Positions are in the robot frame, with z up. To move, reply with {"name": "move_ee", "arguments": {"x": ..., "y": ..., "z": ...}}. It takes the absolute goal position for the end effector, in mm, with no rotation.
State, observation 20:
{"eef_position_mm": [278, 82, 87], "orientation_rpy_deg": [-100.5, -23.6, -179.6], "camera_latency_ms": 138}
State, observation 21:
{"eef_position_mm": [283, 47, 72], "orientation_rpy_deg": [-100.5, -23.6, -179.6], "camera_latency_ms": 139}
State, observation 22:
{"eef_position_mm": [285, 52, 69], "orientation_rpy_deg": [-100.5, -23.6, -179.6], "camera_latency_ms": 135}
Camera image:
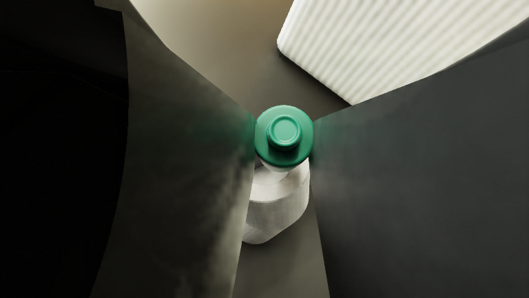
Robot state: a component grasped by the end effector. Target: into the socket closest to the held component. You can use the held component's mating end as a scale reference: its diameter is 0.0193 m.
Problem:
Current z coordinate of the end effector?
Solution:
69
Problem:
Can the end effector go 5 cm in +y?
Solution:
{"name": "move_ee", "arguments": {"x": 285, "y": 102, "z": 69}}
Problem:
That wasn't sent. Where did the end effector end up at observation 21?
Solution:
[283, 47, 72]
